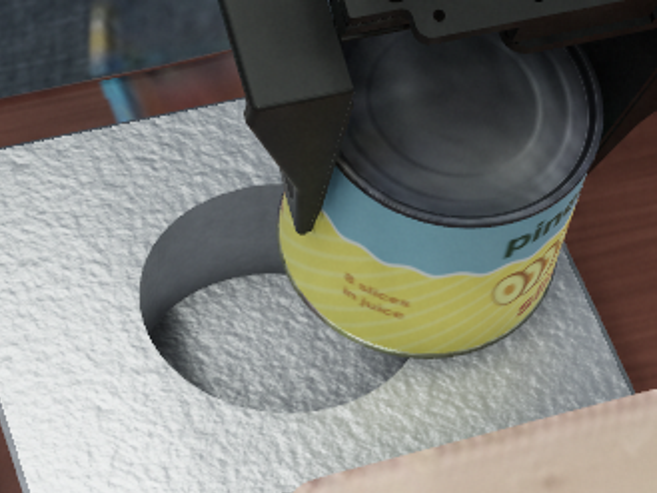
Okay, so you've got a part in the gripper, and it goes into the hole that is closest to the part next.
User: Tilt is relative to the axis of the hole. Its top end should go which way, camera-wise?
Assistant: Away from the camera.
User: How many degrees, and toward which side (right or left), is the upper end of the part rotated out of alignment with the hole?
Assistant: 3° to the right
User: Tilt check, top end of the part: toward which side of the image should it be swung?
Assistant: Left
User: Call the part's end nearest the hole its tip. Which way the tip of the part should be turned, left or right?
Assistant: It should be turned to the right.
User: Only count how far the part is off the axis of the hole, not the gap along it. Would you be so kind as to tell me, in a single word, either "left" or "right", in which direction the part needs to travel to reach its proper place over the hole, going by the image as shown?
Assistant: left
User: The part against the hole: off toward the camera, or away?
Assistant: away
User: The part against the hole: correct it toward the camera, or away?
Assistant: toward the camera
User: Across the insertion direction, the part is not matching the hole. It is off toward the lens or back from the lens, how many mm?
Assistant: Back from the lens, 17.6 mm.
